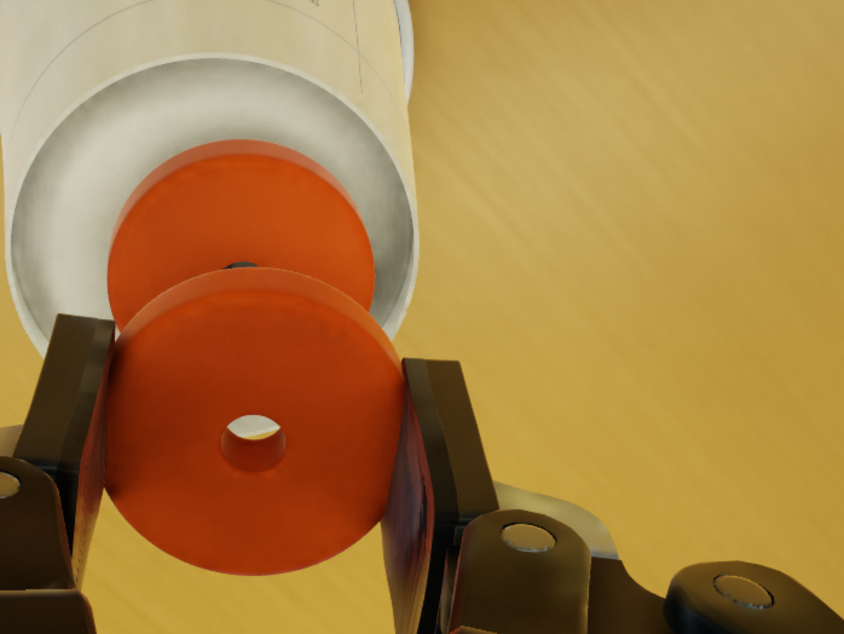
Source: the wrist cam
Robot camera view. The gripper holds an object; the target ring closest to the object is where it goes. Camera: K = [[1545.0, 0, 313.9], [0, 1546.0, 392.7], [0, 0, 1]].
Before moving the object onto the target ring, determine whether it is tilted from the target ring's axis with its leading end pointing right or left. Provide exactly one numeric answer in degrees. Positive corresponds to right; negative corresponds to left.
+3

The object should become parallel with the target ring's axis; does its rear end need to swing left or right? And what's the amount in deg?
3 deg right

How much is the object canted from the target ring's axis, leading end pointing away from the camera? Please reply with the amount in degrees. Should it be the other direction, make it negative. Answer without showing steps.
+1

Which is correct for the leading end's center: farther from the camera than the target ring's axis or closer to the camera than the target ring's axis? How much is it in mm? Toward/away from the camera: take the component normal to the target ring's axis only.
1.9 mm farther

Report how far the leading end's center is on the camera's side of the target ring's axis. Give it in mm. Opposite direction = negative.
-1.9

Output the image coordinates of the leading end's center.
x=254, y=406

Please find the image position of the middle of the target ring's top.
x=242, y=287

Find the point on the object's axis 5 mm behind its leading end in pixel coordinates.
x=253, y=425

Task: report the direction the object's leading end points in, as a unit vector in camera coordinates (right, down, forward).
[-0.03, -0.45, 0.89]

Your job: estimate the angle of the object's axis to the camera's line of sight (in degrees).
27

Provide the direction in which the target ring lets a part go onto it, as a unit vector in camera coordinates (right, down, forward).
[-0.09, -0.46, 0.89]

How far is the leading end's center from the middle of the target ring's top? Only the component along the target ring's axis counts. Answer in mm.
31.7 mm

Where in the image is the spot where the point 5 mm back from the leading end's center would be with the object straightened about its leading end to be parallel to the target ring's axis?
x=256, y=426

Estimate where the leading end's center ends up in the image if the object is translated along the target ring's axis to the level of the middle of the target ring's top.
x=242, y=300
